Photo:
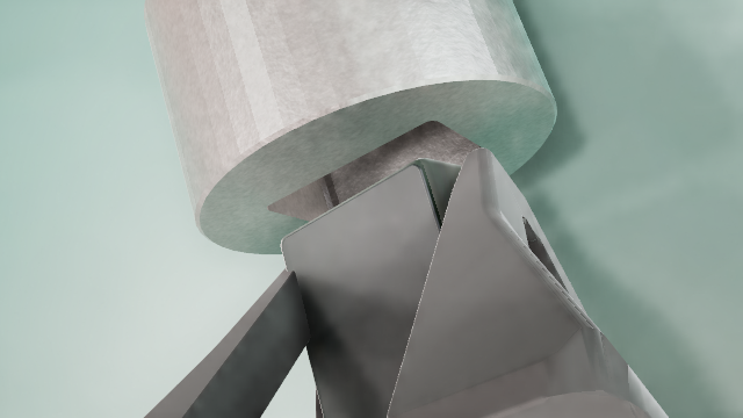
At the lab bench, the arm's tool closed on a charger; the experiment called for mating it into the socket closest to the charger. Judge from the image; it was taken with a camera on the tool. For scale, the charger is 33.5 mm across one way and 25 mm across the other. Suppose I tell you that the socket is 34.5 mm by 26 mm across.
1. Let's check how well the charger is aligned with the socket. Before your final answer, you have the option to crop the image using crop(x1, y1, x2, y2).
crop(200, 0, 580, 380)
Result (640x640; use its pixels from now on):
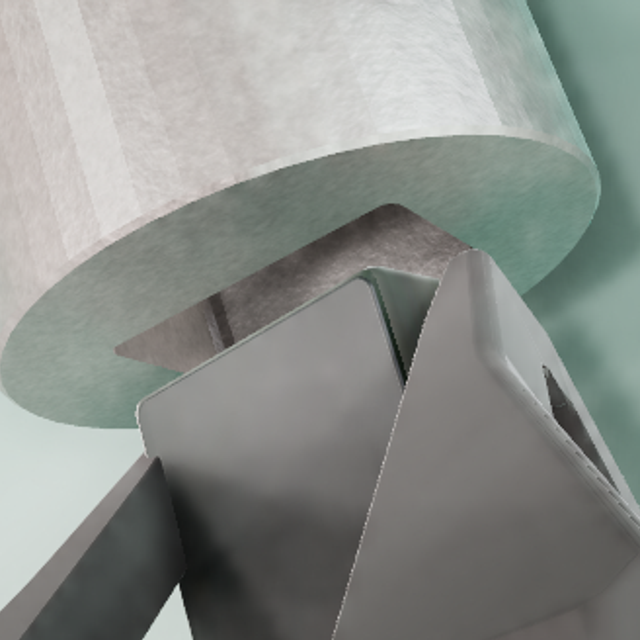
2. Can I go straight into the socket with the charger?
No. Turn the charger 11.6 deg clockwise, as seen from its back end. Move the charger 2.6 mm to the far side. Then push it straight in.
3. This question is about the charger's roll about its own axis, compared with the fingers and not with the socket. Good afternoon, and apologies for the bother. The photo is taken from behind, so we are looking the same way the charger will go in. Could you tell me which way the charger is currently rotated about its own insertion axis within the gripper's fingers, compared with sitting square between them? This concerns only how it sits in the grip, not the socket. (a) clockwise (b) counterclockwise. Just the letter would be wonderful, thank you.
b
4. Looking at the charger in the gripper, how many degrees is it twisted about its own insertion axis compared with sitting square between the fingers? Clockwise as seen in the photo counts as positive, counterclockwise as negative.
-11.2°
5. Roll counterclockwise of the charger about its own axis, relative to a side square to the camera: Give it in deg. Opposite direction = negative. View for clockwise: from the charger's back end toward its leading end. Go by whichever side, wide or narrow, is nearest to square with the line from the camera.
34.8
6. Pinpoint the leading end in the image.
(319, 344)
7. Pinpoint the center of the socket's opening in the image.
(304, 303)
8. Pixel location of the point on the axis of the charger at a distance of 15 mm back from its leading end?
(360, 481)
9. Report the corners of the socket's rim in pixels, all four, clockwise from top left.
(105, 352), (392, 199), (491, 258), (234, 386)
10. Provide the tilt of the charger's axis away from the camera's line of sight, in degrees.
71.4 deg
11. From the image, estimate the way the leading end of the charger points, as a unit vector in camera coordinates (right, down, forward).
[-0.27, -0.91, 0.32]
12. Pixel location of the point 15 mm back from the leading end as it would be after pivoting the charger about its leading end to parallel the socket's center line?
(365, 479)
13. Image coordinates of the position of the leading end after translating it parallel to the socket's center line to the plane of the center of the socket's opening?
(302, 295)
